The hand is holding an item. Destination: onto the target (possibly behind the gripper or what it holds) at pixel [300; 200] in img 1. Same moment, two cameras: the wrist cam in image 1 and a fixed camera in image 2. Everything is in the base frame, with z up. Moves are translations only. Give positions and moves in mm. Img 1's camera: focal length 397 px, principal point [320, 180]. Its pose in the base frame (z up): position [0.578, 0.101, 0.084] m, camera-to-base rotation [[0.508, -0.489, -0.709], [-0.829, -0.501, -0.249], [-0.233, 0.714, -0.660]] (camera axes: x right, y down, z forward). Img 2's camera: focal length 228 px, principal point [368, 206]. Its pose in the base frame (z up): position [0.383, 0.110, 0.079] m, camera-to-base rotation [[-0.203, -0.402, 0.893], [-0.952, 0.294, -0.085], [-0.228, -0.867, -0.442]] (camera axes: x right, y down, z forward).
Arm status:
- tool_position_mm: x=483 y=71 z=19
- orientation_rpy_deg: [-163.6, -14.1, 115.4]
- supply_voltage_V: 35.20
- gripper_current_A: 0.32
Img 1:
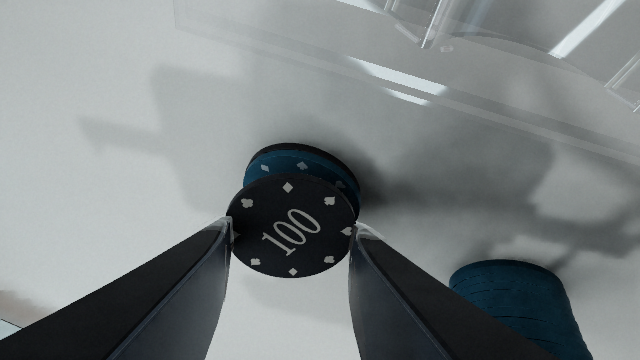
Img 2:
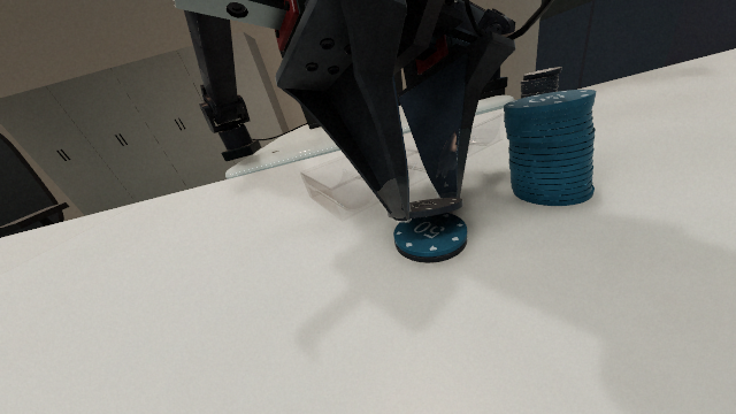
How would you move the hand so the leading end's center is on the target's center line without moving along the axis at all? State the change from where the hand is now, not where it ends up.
x=-2 y=0 z=0
